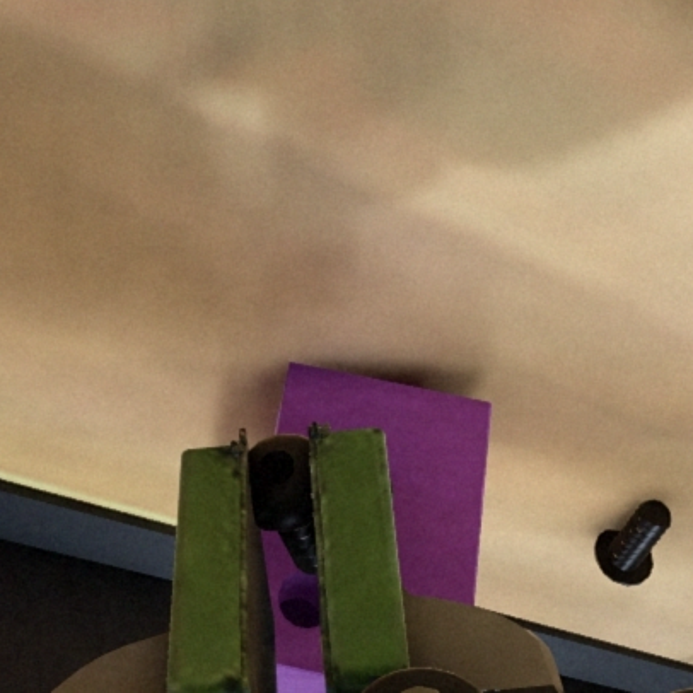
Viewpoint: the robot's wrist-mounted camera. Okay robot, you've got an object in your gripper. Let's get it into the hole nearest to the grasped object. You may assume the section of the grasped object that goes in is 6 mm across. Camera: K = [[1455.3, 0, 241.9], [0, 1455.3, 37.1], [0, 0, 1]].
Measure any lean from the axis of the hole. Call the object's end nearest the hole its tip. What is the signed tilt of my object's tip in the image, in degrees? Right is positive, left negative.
21°
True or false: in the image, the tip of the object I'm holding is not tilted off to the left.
True
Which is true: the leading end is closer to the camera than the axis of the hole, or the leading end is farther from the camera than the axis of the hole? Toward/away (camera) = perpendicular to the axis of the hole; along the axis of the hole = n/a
closer
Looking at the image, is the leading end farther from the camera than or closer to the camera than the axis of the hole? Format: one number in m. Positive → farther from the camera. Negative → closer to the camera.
-0.0029
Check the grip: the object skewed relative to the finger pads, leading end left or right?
right
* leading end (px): (318, 553)
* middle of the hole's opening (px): (305, 599)
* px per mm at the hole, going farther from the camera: 7.9
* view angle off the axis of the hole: 18°
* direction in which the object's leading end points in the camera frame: [0.26, 0.69, 0.67]
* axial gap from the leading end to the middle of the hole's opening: 0.0255 m
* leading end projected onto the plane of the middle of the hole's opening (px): (297, 620)
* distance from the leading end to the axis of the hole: 0.0029 m
